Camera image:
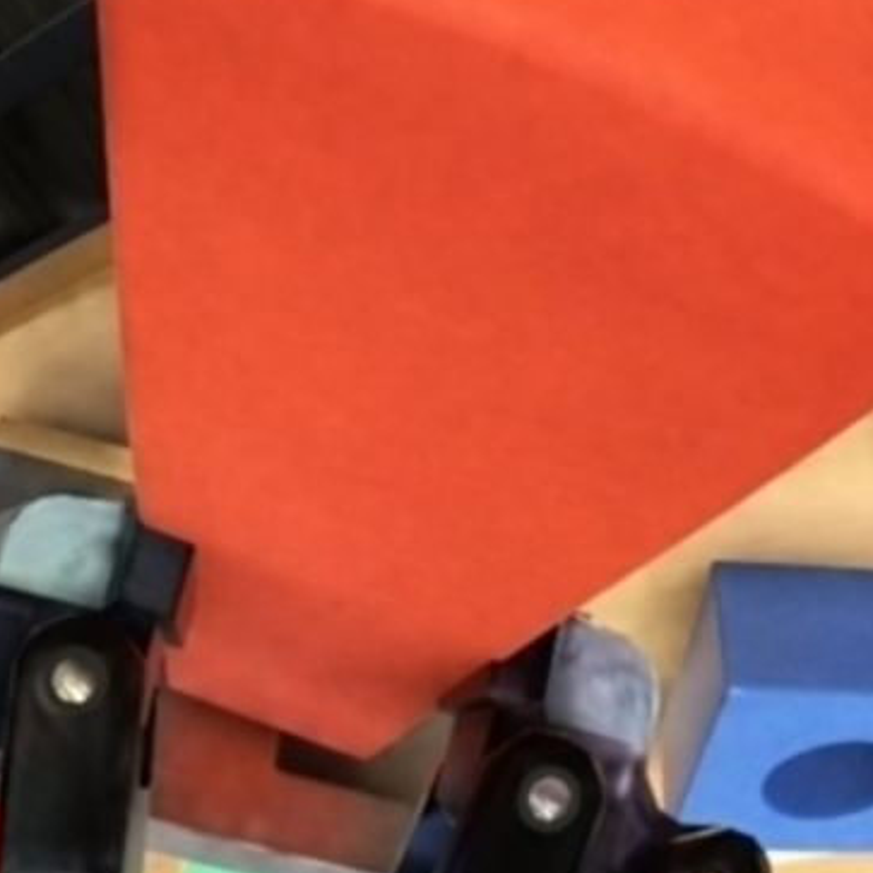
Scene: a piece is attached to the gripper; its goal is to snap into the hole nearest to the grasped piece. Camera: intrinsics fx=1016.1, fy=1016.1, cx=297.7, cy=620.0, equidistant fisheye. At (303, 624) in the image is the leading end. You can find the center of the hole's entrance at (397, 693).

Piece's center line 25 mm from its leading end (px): (322, 585)
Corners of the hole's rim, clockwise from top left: (316, 570), (507, 625), (480, 821), (271, 769)
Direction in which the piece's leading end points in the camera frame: [-0.11, 0.24, 0.97]
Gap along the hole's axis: 5.2 mm
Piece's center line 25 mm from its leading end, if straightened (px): (337, 559)
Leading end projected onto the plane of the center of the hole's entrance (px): (298, 635)

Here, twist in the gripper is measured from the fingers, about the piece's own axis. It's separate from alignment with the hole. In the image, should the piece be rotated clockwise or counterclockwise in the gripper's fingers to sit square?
counterclockwise

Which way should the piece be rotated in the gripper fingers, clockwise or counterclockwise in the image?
Counterclockwise

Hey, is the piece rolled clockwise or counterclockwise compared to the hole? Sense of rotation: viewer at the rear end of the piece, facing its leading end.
Clockwise

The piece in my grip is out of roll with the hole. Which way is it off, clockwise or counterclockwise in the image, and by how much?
Clockwise, by 6°.

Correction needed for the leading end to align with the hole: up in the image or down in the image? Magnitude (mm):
9.8 mm down

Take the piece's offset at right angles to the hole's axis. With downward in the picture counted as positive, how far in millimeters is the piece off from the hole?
-9.8 mm

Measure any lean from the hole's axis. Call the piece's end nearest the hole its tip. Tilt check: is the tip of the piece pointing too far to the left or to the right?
right

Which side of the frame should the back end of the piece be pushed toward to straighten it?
Right

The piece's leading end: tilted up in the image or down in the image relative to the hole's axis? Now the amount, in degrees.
10 deg up

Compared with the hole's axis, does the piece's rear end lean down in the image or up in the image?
Down
